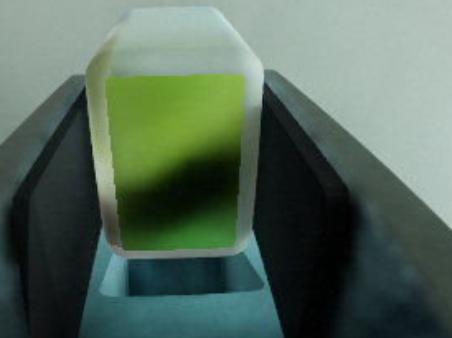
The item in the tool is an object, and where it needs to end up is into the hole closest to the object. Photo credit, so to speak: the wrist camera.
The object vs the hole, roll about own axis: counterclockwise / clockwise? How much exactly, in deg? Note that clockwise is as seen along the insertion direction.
clockwise, 1°
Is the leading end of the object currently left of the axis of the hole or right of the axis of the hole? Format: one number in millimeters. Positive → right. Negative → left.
0.0
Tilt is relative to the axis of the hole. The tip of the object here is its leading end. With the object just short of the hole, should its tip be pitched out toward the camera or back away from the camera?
Out toward the camera
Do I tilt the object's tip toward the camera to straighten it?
Yes.
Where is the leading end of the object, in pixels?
[176, 188]
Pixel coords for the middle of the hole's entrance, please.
[177, 251]
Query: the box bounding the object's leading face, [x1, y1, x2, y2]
[112, 140, 244, 263]
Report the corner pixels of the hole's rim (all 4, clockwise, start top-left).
[123, 226], [224, 223], [268, 290], [96, 296]
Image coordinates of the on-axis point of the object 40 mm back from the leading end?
[172, 37]
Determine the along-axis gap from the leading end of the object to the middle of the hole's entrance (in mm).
17.6 mm
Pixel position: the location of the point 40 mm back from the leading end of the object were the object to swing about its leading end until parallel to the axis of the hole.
[172, 37]
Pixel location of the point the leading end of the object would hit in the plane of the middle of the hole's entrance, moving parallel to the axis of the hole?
[177, 253]
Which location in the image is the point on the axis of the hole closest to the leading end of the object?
[175, 187]
